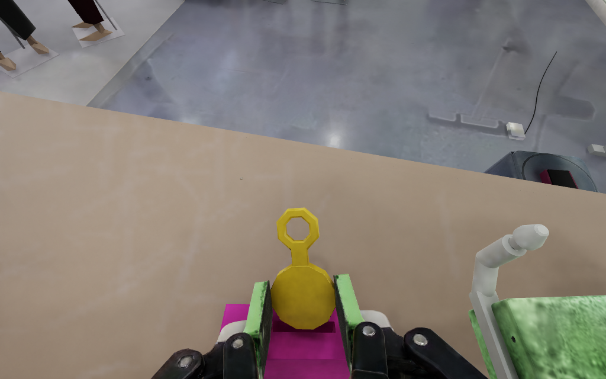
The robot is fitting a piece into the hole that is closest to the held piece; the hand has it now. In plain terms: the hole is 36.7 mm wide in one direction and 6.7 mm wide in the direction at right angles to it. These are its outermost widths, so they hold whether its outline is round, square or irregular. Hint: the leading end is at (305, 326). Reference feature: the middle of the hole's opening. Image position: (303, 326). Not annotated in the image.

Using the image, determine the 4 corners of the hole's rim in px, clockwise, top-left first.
(272, 320), (334, 321), (335, 332), (271, 332)
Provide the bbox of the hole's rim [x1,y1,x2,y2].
[271, 320, 335, 332]
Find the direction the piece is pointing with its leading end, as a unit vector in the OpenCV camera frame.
[0.08, 0.99, 0.06]
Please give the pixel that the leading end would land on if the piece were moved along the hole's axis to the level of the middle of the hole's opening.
(305, 330)
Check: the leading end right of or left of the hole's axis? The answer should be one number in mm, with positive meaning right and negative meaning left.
1.1
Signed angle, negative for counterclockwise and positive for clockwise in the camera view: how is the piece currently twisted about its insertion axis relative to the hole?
10.7°
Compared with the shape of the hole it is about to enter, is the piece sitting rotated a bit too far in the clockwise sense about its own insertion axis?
Yes
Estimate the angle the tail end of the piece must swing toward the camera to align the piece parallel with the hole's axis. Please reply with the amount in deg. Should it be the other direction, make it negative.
29.0
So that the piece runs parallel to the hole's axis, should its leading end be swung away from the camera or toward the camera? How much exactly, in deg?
Away, 29.0 degrees
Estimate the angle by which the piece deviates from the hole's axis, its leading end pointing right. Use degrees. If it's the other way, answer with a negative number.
12.2
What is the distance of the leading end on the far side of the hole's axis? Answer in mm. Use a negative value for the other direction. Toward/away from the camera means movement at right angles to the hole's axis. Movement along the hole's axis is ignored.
-2.1
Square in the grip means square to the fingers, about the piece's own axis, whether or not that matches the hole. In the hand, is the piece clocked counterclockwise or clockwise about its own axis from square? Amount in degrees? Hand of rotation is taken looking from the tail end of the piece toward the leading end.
Clockwise, 10.3 degrees
